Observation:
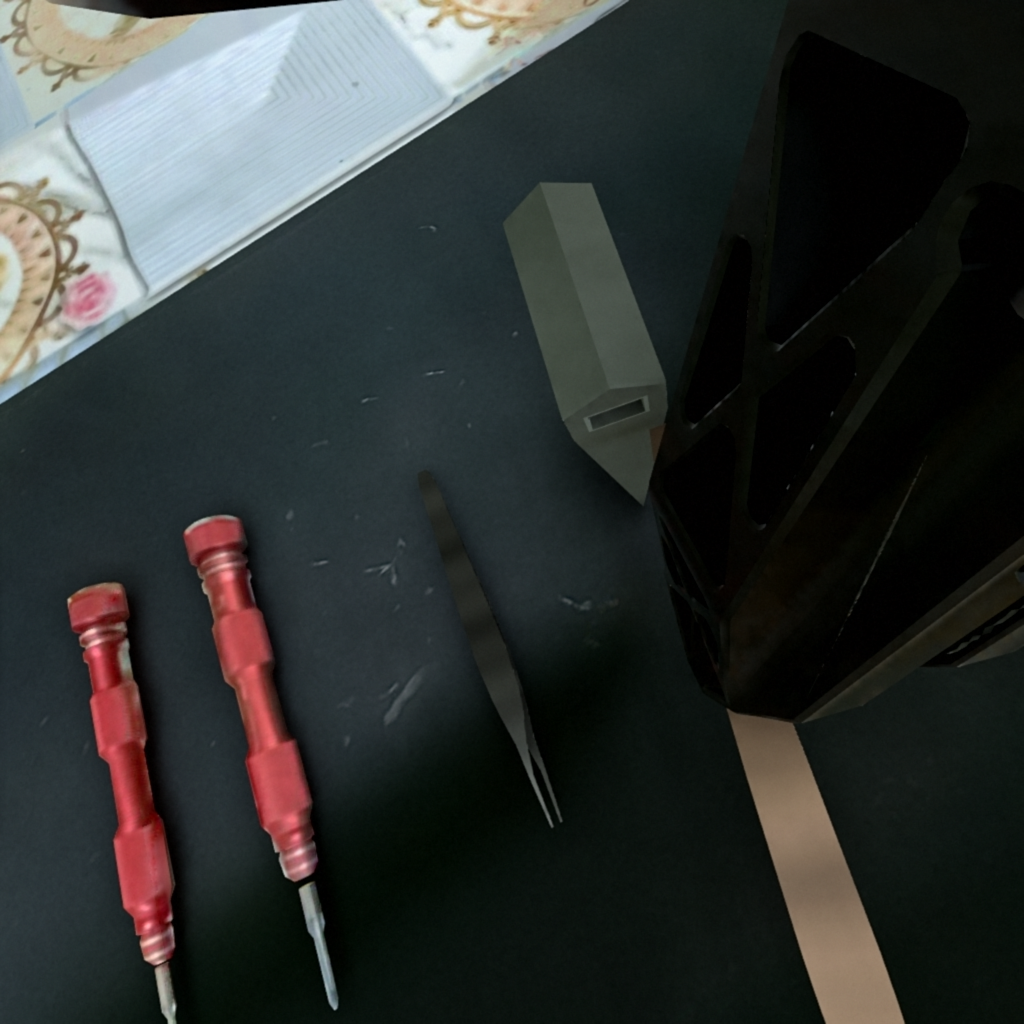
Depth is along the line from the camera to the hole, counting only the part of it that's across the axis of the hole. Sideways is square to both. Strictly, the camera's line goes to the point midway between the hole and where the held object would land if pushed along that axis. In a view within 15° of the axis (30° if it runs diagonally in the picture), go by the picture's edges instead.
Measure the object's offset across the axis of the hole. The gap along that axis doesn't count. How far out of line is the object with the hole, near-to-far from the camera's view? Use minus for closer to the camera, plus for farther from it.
+8 mm

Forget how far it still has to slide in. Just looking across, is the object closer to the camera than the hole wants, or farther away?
farther away

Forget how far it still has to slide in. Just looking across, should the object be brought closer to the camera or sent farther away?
closer

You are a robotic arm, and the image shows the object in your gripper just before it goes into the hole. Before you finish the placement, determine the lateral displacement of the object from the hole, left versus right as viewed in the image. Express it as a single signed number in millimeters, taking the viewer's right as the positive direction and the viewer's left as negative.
+6 mm

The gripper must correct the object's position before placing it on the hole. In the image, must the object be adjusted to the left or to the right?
To the left

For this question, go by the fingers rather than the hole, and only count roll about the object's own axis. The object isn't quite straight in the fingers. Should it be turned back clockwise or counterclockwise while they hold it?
It should be turned back clockwise, 28 degrees.

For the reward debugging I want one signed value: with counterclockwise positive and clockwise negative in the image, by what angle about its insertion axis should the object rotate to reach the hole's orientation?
-7°

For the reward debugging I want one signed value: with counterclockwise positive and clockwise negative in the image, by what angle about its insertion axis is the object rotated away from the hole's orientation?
7°
